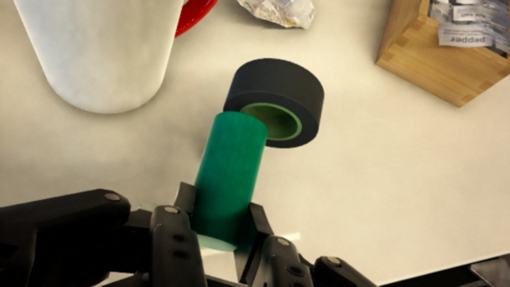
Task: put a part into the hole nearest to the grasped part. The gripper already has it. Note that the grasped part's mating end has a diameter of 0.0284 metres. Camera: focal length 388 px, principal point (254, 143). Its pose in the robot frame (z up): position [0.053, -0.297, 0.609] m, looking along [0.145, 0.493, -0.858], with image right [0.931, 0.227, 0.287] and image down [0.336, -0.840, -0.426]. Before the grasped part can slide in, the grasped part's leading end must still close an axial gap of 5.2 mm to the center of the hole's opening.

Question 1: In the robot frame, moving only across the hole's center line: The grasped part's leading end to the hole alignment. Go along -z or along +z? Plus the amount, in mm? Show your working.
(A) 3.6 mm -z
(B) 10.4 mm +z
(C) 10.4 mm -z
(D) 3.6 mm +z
Move right ≈ 13.7 mm, along [0.99, 0.00, 0.15]
Move farther from the camera ≈ -1.6 mm, along [0.15, 0.00, -0.99]
z: 13.7 × 0.15 + -1.6 × -0.99 = 3.6 mm
Answer: D

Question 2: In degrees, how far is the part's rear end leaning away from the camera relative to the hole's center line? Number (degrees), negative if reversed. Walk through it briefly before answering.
If it were straight, the part would be seen about 58° from end-on
It's seen about 62° from end-on
Its rear end leans 62 - 58 = 4° farther from the camera, so its leading end points closer to the camera
Answer: 4

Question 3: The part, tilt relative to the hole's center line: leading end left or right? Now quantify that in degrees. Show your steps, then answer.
Leading end at (241, 125)
50 mm back along its center line: (214, 219)
If it were straight, that would be at (213, 217)
The difference has a component of 1.4 px right
At about 2.23 px/mm, that's 1.4 / 2.23 = 0.6 mm
Its rear end leans asin(0.6 / 50) = 1° that way, so its leading end points left
Answer: 1 deg left

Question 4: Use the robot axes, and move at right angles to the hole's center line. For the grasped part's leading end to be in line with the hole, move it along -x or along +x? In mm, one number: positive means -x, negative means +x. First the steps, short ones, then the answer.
Move right ≈ 13.7 mm, along [0.99, 0.00, 0.15]
Move farther from the camera ≈ -1.6 mm, along [0.15, 0.00, -0.99]
x: 13.7 × 0.99 + -1.6 × 0.15 = 13.3 mm
Answer: -13.3

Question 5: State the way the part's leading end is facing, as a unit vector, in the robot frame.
[-0.02, 1.00, 0.06]

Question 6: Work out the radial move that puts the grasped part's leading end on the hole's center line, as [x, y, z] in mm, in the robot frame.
[13.3, 0.0, 3.7]
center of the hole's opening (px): (269, 122)
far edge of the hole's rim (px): (265, 136)
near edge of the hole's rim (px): (275, 107)
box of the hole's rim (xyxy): [242, 105, 297, 138]
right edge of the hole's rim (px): (297, 130)
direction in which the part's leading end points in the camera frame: [0.22, -0.87, 0.44]
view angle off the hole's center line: 57 deg
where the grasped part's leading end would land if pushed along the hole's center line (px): (243, 117)
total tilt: 4 deg
